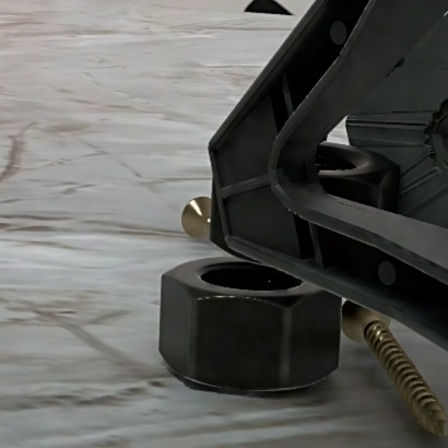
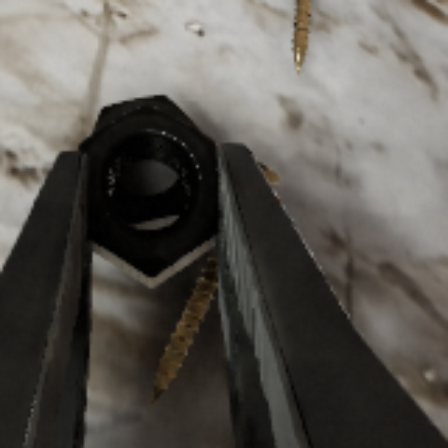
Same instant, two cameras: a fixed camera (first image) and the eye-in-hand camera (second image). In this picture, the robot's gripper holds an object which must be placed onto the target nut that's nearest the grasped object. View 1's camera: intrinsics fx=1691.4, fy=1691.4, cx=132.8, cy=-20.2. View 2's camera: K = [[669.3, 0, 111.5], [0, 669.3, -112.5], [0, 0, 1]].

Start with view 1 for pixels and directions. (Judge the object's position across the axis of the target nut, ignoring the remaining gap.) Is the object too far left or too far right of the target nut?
right

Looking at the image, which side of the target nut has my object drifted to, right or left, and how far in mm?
Right, 6.3 mm

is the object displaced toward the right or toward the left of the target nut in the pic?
toward the right

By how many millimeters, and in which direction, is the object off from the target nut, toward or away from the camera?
6.2 mm toward the camera

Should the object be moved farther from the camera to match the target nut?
Yes

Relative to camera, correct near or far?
Far

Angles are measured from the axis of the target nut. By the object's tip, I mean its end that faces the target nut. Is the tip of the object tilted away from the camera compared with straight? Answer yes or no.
yes
